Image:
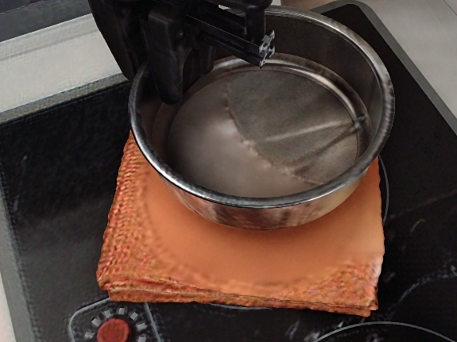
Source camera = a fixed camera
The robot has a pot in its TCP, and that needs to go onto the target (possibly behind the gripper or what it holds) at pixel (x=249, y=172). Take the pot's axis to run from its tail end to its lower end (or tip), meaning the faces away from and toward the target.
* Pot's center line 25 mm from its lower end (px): (260,101)

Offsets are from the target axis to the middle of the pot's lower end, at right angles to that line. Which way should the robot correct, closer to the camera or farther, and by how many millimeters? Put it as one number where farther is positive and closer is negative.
-13.6 mm
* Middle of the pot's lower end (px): (261,141)
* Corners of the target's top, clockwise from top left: (143,68), (381,77), (385,308), (89,286)
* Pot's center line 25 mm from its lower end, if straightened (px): (259,101)

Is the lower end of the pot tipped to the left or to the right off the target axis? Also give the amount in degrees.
Left, 0.7 deg
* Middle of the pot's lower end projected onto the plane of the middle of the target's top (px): (261,144)
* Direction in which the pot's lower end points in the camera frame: [0.04, 0.58, 0.81]
